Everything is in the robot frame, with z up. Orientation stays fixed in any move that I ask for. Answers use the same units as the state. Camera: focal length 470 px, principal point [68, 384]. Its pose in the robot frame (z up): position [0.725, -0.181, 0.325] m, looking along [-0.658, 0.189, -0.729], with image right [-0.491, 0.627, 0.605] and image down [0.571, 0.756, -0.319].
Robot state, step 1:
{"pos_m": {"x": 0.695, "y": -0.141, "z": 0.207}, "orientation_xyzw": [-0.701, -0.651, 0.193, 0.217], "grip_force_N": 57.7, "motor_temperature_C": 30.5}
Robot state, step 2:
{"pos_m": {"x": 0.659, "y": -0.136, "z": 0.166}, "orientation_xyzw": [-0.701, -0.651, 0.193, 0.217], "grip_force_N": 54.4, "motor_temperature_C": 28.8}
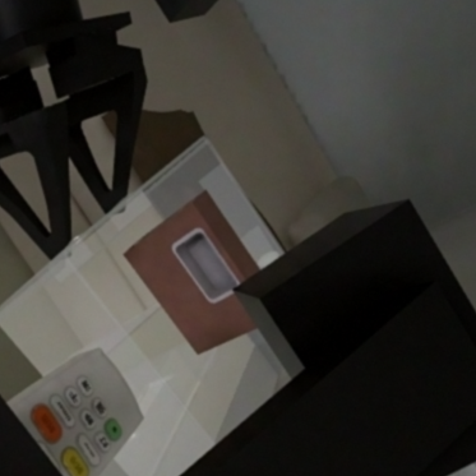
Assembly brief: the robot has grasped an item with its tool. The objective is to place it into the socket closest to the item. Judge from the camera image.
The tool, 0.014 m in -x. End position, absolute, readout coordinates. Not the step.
{"x": 0.645, "y": -0.136, "z": 0.166}

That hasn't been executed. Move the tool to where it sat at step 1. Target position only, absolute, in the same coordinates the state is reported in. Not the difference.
{"x": 0.695, "y": -0.141, "z": 0.207}

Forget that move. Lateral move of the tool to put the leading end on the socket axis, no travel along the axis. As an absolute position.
{"x": 0.659, "y": -0.134, "z": 0.167}
